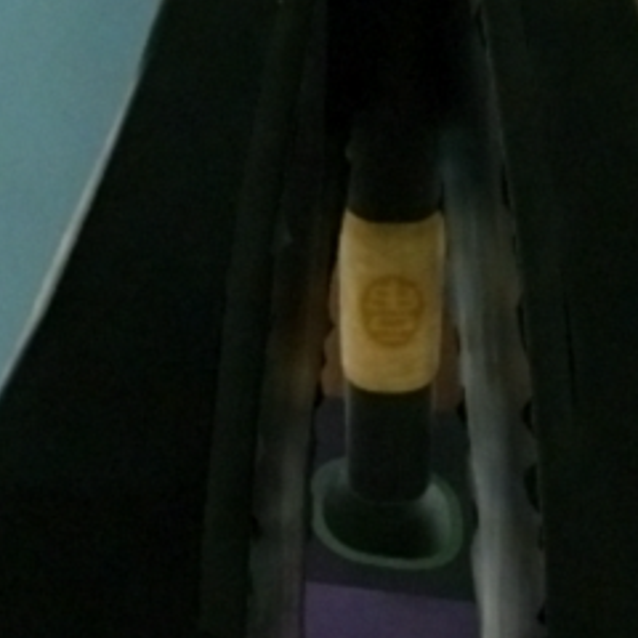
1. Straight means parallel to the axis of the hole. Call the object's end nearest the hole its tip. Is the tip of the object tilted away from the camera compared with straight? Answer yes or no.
yes

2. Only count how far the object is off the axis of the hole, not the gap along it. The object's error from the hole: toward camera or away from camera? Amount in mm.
Away from camera, 1.5 mm.

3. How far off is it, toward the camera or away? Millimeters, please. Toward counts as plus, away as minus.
-1.5 mm

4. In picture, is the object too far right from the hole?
No

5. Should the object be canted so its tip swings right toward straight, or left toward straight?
Left
